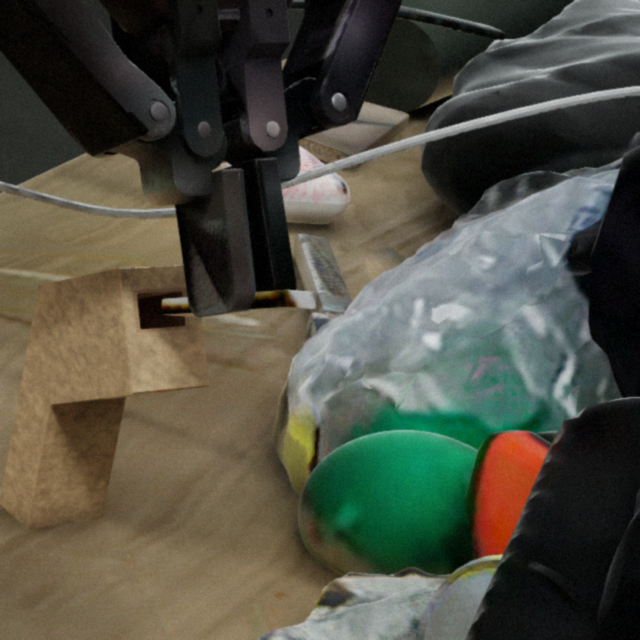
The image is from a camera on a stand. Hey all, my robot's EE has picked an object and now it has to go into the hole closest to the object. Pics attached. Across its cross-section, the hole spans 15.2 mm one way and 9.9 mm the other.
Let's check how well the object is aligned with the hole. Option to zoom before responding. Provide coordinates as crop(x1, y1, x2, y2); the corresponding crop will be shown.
crop(110, 260, 210, 360)
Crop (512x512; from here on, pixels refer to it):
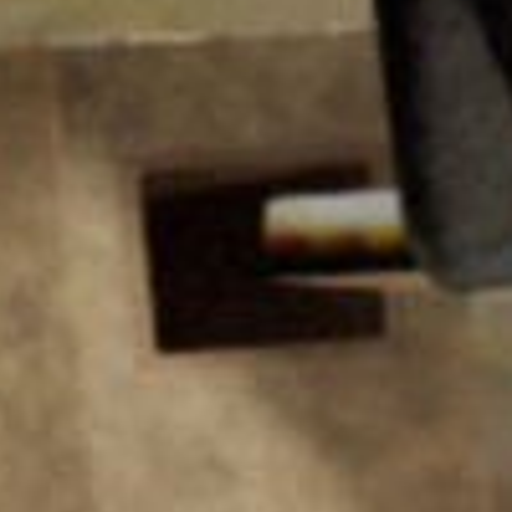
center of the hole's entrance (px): [263, 255]
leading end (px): [327, 244]
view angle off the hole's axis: 35.7°
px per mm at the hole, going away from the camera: 15.2
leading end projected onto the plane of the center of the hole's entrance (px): [265, 255]

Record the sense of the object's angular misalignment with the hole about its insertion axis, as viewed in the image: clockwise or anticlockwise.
clockwise

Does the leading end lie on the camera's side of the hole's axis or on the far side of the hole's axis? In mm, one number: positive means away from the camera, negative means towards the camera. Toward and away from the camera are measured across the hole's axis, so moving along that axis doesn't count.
0.1
